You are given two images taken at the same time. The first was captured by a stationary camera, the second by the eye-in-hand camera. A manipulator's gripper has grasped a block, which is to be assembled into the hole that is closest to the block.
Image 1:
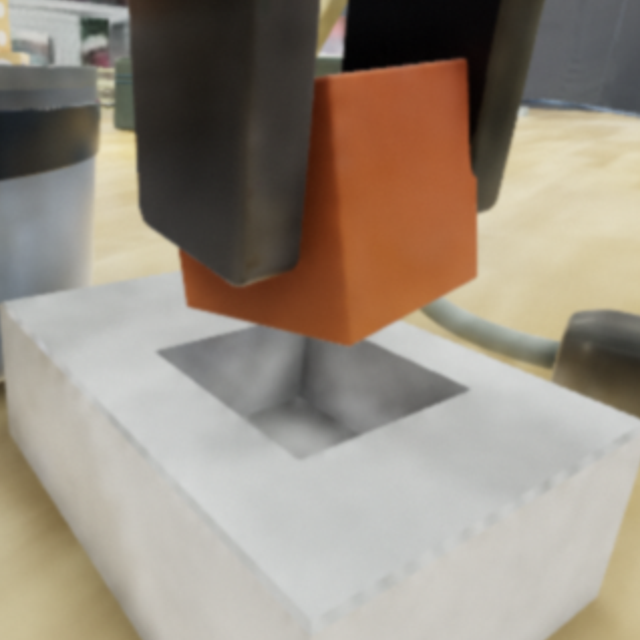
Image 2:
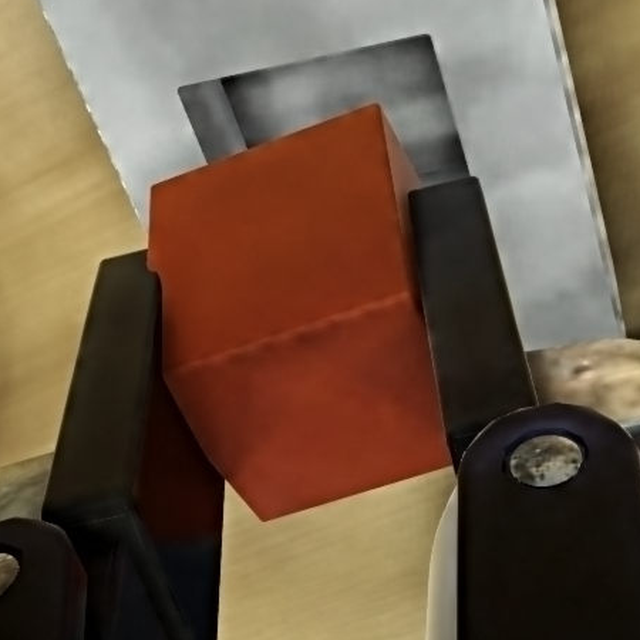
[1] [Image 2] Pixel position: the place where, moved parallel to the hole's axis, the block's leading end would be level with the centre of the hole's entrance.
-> (317, 165)
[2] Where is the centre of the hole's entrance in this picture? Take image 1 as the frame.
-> (304, 369)
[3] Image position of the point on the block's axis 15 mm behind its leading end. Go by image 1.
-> (317, 173)
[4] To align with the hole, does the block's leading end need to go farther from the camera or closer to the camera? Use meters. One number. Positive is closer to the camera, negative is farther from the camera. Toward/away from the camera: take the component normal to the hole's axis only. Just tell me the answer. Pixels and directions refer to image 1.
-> 0.001
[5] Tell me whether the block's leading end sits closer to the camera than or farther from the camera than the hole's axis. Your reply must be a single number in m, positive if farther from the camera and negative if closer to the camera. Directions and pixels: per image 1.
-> 0.001
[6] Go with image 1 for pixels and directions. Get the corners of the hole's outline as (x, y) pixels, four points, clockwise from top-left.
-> (153, 351), (308, 312), (472, 389), (298, 460)
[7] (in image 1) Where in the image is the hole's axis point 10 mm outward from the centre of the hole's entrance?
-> (312, 296)
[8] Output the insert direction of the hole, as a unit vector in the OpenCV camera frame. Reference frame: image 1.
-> [-0.02, 0.94, 0.33]
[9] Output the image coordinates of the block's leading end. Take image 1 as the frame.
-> (327, 294)
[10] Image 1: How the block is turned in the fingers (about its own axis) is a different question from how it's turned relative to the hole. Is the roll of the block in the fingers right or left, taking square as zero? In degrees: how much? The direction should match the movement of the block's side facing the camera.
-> 9° right
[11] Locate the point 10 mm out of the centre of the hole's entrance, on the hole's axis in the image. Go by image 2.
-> (331, 221)
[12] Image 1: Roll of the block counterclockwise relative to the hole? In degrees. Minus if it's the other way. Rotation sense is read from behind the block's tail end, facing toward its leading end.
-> 7
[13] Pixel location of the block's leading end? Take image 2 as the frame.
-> (310, 222)
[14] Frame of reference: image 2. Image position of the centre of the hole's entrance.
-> (336, 165)
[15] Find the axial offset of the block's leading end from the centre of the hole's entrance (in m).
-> 0.010
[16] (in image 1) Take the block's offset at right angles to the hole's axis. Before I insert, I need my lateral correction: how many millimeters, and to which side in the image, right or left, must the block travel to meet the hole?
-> 2 mm, left
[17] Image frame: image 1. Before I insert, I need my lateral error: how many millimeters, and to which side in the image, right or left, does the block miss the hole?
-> 2 mm, right
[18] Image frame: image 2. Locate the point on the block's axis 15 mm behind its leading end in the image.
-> (321, 331)
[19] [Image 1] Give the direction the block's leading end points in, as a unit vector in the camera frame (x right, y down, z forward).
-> [0.14, 0.95, 0.26]
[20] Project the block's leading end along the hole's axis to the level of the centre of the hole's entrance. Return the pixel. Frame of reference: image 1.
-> (319, 366)
